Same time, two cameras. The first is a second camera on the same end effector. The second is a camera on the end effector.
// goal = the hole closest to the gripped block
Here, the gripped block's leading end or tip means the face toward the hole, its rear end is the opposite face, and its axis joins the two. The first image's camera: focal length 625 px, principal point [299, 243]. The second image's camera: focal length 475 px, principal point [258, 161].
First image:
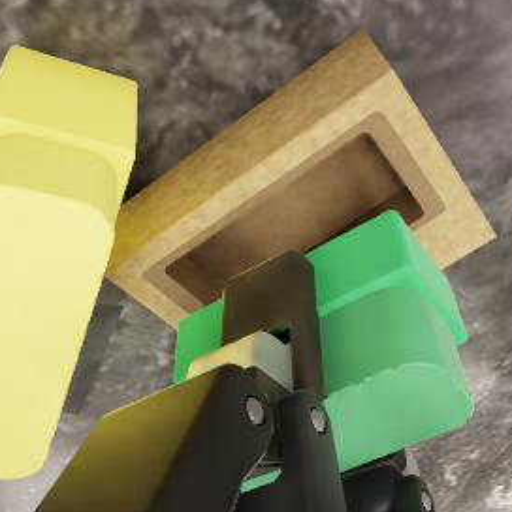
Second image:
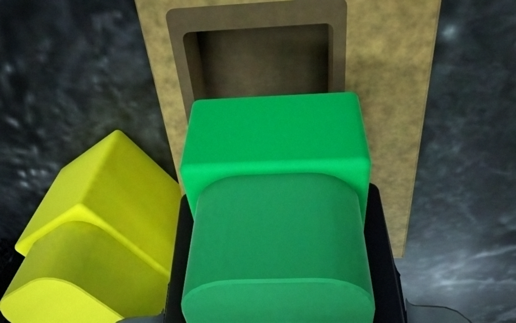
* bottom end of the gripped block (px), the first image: [312, 303]
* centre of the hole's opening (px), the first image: [296, 241]
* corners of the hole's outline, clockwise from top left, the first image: [161, 270], [366, 129], [426, 214], [239, 332]
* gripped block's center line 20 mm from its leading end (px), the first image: [320, 367]
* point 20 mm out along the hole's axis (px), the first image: [310, 290]
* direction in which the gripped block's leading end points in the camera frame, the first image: [-0.08, -0.68, 0.73]
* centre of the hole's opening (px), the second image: [267, 147]
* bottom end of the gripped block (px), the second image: [282, 204]
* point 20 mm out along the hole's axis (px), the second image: [264, 197]
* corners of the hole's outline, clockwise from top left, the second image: [181, 32], [333, 22], [331, 233], [220, 236]
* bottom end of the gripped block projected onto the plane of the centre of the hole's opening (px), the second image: [282, 153]
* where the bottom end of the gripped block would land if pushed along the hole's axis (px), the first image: [297, 254]

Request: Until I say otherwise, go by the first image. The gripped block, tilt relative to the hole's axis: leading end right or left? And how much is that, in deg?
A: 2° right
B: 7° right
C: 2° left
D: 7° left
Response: B

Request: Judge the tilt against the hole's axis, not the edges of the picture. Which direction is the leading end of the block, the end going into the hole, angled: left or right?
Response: right

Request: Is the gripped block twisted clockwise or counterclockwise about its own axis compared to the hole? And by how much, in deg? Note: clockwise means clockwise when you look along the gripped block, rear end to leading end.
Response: 0°

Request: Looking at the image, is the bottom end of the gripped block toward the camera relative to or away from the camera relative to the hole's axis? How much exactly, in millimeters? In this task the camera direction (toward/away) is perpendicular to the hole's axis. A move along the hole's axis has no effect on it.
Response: away, 4.5 mm

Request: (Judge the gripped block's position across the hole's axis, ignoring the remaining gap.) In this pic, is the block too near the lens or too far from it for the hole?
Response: Too far

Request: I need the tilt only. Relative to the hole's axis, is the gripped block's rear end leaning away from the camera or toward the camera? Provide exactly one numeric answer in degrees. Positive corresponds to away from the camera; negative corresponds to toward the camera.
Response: 3

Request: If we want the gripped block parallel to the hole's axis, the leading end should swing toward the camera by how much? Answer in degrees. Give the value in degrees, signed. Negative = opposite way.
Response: -3

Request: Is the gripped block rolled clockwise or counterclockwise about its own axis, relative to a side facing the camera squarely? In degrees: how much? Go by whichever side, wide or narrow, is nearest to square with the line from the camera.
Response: counterclockwise, 28°

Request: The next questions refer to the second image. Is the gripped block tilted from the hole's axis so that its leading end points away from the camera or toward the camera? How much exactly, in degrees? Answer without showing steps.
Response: toward, 7°

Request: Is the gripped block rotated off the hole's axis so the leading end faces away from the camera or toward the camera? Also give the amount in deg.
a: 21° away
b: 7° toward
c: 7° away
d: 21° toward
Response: b

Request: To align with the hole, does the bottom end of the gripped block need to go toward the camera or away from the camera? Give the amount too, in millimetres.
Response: toward, 1.7 mm
